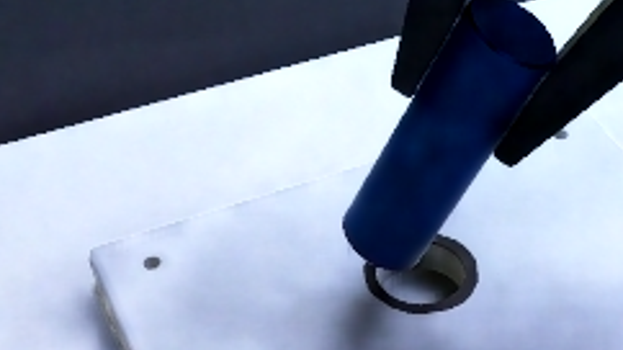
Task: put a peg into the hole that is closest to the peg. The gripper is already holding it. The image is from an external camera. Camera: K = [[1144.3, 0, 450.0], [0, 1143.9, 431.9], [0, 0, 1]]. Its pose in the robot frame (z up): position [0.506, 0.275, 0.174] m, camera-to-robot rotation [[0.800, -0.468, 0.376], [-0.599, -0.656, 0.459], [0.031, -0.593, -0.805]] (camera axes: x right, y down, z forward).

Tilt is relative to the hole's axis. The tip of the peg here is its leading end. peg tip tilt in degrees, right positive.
-26

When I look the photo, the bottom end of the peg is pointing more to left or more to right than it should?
left
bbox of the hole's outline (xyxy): [375, 239, 464, 303]
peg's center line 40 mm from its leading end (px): (485, 76)
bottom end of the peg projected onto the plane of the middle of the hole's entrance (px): (382, 274)

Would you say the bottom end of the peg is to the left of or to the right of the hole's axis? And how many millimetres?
left, 7.3 mm

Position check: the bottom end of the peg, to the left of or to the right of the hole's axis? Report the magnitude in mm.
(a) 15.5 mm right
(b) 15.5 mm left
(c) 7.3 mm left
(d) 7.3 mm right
c

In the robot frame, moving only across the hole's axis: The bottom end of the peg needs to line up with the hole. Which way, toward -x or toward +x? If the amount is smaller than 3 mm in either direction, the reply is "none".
+x

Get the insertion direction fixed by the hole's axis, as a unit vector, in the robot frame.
[0.00, 0.00, -1.00]
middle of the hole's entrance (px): (420, 271)
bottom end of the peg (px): (381, 238)
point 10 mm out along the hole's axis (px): (421, 232)

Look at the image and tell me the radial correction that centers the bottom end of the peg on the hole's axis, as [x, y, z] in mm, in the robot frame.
[6.5, -3.5, 0.0]
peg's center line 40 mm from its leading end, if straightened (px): (376, 51)
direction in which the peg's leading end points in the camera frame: [-0.46, 0.53, 0.72]
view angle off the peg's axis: 50°
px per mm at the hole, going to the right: 5.2
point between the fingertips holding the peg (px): (461, 127)
